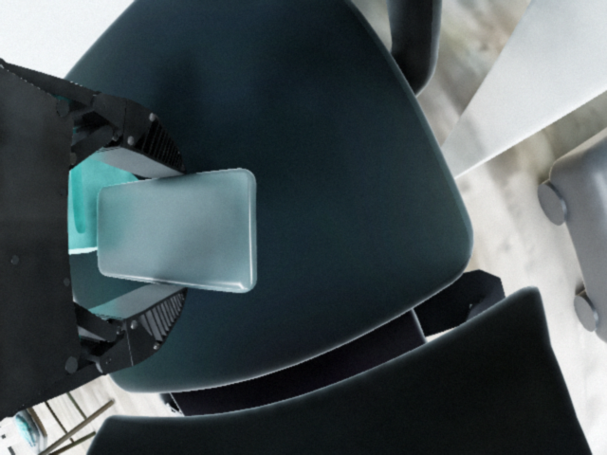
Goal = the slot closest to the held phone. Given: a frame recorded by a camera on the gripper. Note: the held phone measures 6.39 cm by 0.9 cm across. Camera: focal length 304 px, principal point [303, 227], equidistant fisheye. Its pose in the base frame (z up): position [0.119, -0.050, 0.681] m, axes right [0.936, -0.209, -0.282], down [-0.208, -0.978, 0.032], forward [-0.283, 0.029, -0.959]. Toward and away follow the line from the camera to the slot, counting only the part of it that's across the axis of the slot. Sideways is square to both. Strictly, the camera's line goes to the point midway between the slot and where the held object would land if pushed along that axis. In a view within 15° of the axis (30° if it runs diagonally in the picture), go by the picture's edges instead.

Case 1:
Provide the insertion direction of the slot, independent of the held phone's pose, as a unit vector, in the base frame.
[-1.00, 0.00, 0.00]
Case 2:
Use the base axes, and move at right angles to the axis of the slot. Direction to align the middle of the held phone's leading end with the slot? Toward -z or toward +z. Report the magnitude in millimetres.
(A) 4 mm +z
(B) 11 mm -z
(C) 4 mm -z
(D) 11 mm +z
D
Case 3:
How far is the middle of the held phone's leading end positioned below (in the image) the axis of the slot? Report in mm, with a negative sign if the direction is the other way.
35
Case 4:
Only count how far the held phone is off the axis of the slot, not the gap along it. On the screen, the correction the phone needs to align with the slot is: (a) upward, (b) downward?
(a) upward
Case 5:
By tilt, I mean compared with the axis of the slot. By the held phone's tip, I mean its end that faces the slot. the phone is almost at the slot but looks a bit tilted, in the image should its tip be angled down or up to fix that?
its tip should be angled down.
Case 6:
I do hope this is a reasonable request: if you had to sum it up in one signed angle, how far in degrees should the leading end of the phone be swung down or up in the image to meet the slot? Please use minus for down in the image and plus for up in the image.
-11°
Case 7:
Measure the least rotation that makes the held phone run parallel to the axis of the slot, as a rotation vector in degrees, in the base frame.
[0, 0, 12]
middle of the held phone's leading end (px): [99, 231]
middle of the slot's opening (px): [77, 190]
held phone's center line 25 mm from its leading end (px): [119, 231]
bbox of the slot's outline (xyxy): [70, 149, 85, 233]
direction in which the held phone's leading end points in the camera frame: [-0.96, 0.01, 0.28]
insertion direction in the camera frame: [-0.94, 0.21, 0.28]
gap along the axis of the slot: 8 mm
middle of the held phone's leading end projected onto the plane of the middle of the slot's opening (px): [93, 233]
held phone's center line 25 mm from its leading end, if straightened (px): [118, 223]
